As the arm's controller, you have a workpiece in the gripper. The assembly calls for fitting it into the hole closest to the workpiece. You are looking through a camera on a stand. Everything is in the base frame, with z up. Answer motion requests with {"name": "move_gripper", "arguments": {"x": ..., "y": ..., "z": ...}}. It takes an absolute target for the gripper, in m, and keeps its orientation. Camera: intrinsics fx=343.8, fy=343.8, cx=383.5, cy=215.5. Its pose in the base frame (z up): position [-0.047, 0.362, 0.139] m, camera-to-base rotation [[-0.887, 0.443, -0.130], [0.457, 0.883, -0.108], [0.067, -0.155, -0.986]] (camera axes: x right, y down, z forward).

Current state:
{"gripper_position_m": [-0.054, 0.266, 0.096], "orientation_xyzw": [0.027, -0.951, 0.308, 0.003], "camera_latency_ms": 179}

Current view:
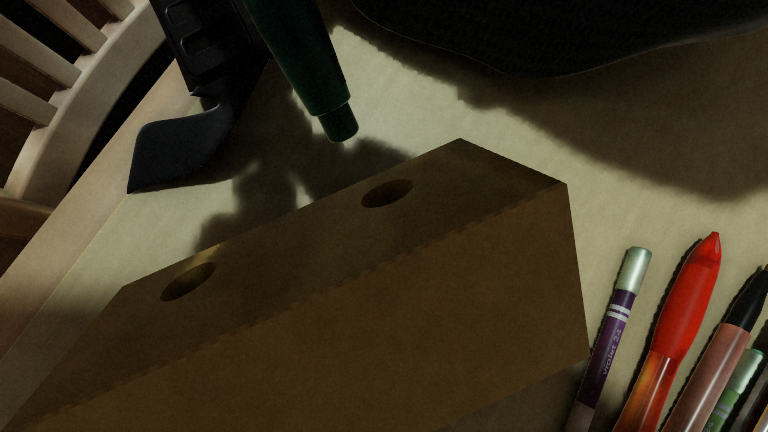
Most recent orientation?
[0.027, -0.951, 0.308, 0.003]

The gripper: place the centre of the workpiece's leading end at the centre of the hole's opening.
{"name": "move_gripper", "arguments": {"x": -0.057, "y": 0.283, "z": 0.096}}
